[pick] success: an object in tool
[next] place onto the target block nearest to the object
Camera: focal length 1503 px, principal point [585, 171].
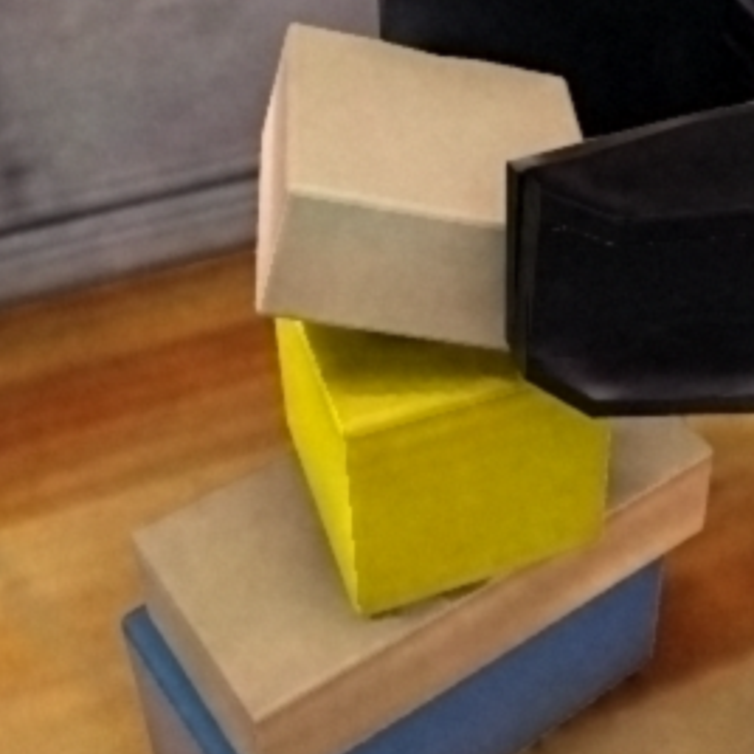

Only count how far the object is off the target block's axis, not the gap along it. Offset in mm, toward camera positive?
-1.0 mm
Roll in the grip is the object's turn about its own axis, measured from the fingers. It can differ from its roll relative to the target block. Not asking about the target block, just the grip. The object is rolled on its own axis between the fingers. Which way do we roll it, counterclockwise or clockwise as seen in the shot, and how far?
Counterclockwise, 14°
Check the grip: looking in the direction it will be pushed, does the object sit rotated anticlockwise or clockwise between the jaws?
It sits rotated clockwise between the jaws.
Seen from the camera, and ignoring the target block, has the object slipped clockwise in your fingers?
Yes
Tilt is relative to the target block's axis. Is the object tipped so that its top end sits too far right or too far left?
right
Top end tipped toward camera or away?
away
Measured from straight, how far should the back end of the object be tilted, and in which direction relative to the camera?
5°, toward the camera
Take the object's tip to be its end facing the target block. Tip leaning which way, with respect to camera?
Toward the camera.
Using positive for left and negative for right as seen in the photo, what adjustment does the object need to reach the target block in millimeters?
-2.6 mm
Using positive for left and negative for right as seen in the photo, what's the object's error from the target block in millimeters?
+2.6 mm
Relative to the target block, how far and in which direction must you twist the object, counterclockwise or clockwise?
Twist it 15° counterclockwise.
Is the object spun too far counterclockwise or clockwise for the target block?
Clockwise
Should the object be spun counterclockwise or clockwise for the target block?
Counterclockwise
